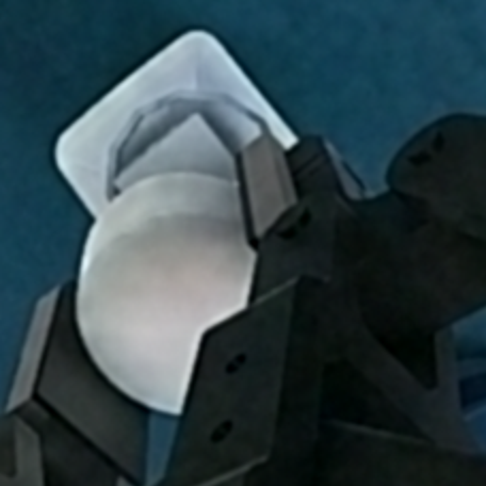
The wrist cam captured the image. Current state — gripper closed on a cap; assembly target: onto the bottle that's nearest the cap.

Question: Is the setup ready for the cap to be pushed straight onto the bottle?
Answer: No. Swing the cap's tail end 19° up in the image, pivoting on its leading end. Move the cap 0.6 mm right and 14.2 mm up in the image. Then slide it straight on.
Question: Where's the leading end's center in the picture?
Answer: x=190, y=273
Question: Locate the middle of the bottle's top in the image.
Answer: x=195, y=180
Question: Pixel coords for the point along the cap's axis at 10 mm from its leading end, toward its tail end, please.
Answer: x=191, y=304
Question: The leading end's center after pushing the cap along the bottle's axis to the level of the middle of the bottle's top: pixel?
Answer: x=192, y=260
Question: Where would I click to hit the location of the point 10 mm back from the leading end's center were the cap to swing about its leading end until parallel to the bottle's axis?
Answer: x=189, y=284
